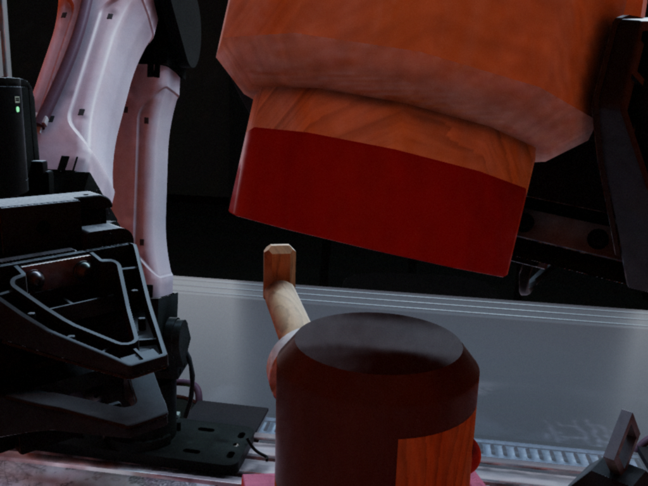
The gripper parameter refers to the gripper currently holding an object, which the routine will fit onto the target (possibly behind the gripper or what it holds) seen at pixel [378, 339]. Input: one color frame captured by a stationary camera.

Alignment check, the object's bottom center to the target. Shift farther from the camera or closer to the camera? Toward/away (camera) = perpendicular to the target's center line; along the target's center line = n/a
farther

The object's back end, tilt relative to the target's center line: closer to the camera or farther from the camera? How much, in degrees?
12 deg farther

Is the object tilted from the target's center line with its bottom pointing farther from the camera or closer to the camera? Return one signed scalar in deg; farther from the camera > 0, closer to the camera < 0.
-12

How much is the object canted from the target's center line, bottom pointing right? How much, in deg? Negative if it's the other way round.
-10

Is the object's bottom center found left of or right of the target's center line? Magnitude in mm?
3.5 mm left

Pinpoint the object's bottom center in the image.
(366, 243)

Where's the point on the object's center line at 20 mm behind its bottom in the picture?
(389, 147)

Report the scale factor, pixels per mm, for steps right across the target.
4.4

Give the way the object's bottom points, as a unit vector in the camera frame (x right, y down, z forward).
[-0.22, 0.97, 0.04]

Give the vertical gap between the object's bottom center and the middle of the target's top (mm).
25.1

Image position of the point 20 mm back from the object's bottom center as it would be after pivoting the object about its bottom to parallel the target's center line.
(371, 144)

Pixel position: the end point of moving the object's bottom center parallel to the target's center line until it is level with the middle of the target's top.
(361, 359)
